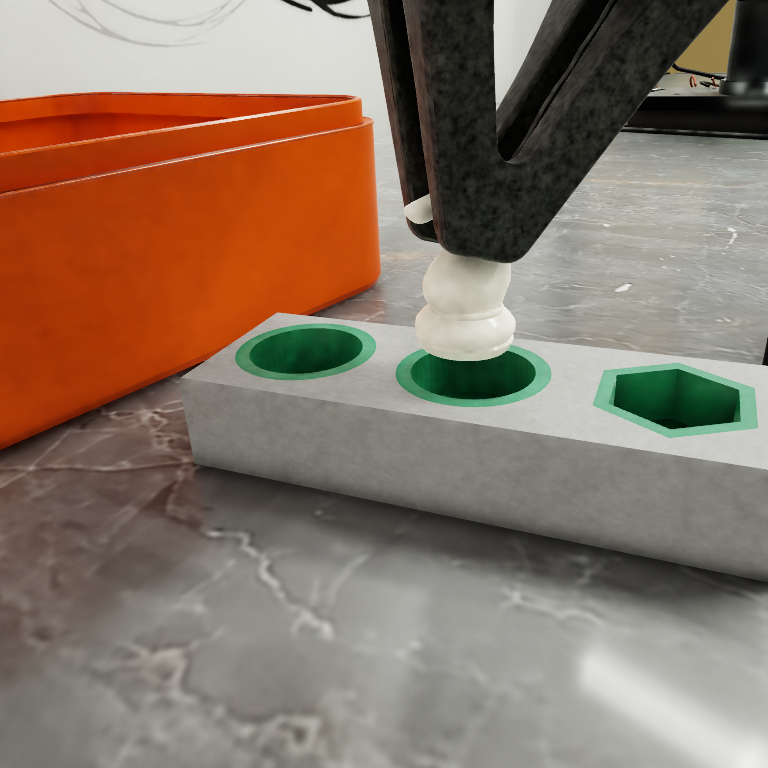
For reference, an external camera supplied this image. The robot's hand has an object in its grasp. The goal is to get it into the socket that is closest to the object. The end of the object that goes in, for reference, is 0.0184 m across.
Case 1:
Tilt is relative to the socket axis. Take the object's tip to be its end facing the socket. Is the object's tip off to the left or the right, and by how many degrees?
The left, 2°

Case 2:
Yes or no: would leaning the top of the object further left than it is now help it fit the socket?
yes

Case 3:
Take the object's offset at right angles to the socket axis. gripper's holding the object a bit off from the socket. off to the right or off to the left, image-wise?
to the left
